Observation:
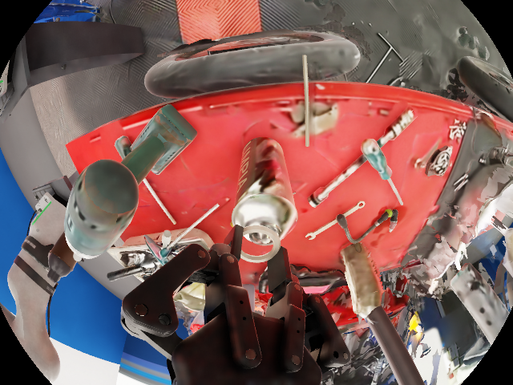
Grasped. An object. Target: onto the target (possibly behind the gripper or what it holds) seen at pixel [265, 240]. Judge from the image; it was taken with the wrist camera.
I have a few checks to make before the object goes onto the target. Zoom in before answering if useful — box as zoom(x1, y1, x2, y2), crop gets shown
zoom(210, 190, 310, 290)
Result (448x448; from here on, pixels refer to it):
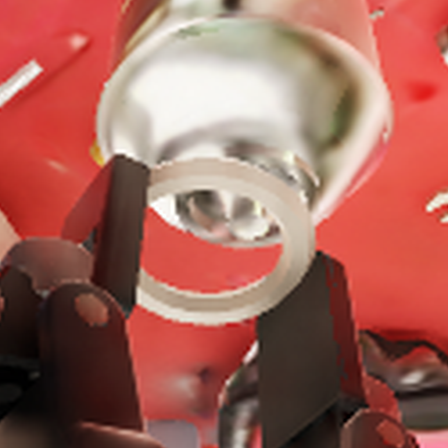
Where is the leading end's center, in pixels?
(207, 236)
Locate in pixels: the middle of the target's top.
(247, 226)
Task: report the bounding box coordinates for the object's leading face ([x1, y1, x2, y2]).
[103, 152, 311, 307]
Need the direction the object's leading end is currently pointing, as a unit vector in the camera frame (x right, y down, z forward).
[0.02, -0.45, 0.89]
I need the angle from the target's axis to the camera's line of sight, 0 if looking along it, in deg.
51.7°
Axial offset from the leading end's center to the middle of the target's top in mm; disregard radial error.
6 mm
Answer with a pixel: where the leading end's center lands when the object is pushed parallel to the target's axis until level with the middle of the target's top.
(207, 212)
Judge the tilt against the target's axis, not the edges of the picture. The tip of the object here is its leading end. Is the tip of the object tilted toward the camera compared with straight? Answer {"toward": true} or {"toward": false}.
{"toward": false}
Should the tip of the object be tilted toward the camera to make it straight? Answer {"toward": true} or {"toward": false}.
{"toward": true}
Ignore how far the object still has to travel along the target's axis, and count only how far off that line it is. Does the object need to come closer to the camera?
No.
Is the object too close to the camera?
Yes.
